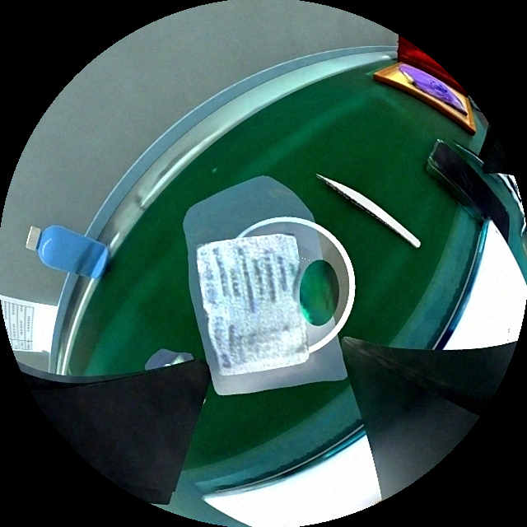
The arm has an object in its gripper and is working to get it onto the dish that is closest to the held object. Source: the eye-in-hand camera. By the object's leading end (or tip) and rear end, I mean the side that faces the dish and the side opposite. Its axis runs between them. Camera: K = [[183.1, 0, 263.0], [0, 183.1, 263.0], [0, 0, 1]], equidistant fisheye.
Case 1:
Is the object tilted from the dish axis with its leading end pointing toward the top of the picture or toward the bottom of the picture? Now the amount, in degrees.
Up, 1°
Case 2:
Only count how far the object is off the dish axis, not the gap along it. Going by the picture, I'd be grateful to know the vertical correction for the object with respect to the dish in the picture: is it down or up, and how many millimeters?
Down, 3 mm
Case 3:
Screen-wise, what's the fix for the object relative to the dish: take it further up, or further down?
Take it further down on the screen.
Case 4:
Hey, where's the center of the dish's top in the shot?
(280, 284)
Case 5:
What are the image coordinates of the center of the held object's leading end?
(255, 279)
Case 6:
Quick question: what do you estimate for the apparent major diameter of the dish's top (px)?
144 px
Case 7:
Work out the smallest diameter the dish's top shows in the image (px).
140 px
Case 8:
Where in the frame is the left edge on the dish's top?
(213, 285)
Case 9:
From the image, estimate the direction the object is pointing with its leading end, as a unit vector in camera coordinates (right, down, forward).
[0.23, 0.22, 0.95]
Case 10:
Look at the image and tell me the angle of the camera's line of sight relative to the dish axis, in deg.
11°
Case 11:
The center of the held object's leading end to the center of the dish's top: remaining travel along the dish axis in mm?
Can't tell exactly from nearly end-on: probably 0 to 6 mm. A side view would help.
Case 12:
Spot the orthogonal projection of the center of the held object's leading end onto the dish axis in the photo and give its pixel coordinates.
(280, 283)
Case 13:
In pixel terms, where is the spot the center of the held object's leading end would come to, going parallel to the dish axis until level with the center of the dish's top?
(256, 279)
